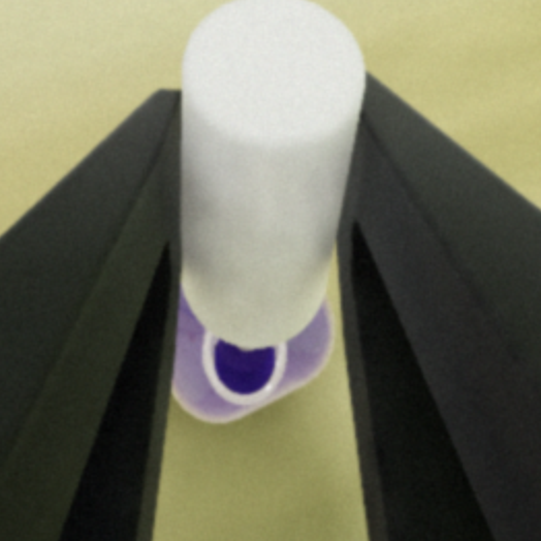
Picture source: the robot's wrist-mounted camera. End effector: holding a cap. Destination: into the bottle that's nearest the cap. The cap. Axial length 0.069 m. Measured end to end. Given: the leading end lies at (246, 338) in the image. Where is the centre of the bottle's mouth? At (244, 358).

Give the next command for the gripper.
Tilt the cap's rear end 26 degrees down in the image, pivoting on its leading end. Shift the cap 3.2 mm down in the image. Then guide it straight in.
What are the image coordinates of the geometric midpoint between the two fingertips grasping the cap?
(258, 126)
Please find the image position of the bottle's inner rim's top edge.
(244, 323)
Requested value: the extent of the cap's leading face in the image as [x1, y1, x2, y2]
[233, 323, 260, 354]
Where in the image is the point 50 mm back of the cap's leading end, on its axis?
(262, 174)
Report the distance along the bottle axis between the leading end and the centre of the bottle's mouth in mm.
Hard to tell from nearly end-on: about 0 to 7 mm. A side view would help.
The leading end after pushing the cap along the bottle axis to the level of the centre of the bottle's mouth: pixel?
(246, 333)
